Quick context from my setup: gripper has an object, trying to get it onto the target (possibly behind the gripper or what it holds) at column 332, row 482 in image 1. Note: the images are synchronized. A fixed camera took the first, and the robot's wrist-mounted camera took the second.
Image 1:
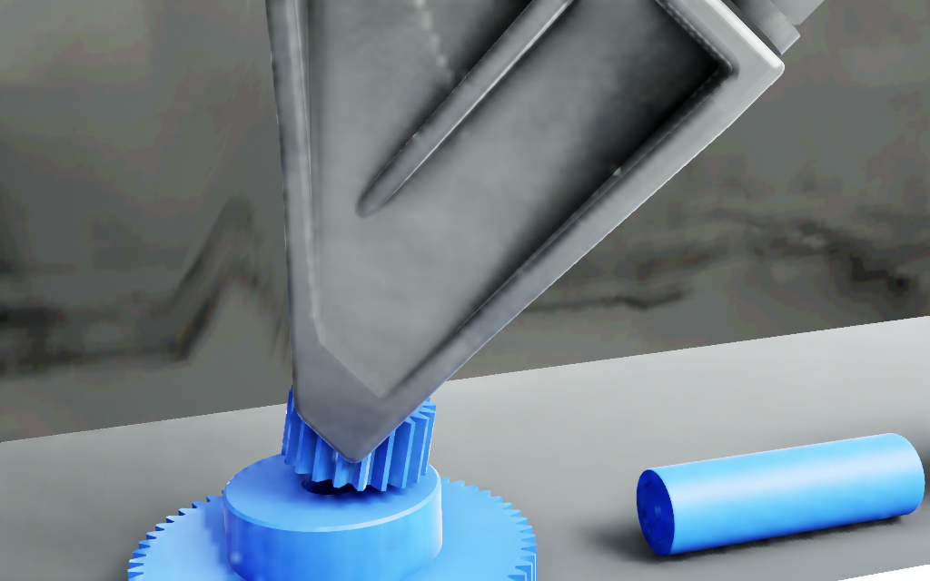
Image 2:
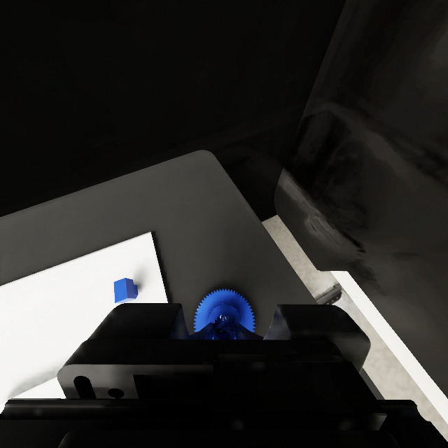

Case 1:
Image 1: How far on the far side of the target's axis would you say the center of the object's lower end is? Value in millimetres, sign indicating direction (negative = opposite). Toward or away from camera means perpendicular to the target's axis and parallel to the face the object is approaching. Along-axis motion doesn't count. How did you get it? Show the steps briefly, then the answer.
Leading end at [354, 460], target at [332, 482]
Gap along the axis ≈ 3.9 mm
Pushed straight on, it lands at [355, 483]
Its miss has a component of 2.9 px toward the camera
Scale that way ≈ 2.49 px/mm
Offset = 2.9 / 2.49 = 1.2 mm
=> -1.2
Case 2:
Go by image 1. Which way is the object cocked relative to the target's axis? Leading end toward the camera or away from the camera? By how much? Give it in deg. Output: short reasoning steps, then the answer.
If it were straight, the object would be seen about 69° from end-on
It's seen about 68° from end-on
Its rear end leans 69 - 68 = 1° toward the camera, so its leading end points away from the camera
=> Away, 1°
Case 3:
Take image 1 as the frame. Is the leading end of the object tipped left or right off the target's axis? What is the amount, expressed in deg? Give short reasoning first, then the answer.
Leading end at [354, 460]
10 mm back along its center line: [363, 399]
If it were straight, that would be at [351, 398]
The difference has a component of 11.5 px right
At about 6.63 px/mm, that's 11.5 / 6.63 = 1.7 mm
Its rear end leans asin(1.7 / 10) = 10° that way, so its leading end points left
=> Left, 10°
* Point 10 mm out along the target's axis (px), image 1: [329, 421]
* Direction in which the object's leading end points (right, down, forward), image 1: [-0.16, 0.96, 0.23]
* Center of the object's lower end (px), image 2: [224, 328]
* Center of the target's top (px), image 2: [224, 322]
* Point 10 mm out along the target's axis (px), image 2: [224, 324]
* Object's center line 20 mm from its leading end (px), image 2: [224, 336]
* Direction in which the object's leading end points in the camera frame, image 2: [-0.01, 0.28, 0.96]
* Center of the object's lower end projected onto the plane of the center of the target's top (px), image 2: [224, 327]
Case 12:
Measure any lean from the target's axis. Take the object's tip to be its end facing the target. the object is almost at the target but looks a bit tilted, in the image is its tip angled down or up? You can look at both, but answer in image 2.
its tip is angled up.
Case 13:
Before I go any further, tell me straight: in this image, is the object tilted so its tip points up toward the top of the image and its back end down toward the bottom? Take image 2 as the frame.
Yes
